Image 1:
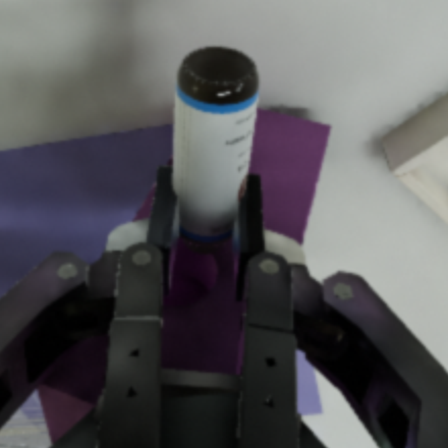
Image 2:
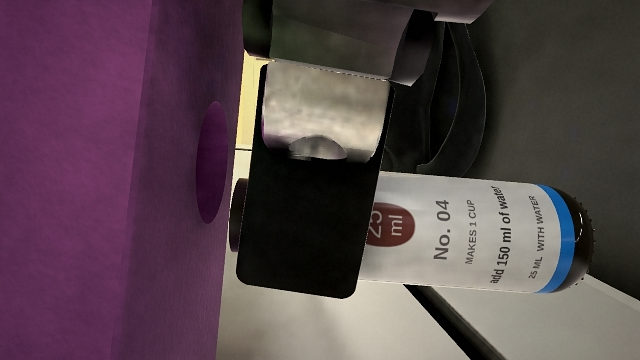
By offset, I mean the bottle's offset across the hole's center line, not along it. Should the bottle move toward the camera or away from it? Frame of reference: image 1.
toward

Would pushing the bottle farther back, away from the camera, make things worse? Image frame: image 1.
Yes

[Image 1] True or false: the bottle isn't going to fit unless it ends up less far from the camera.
True

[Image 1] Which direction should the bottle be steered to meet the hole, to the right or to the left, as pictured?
It should be steered to the left.

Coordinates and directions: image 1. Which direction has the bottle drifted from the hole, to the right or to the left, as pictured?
It has drifted to the right.
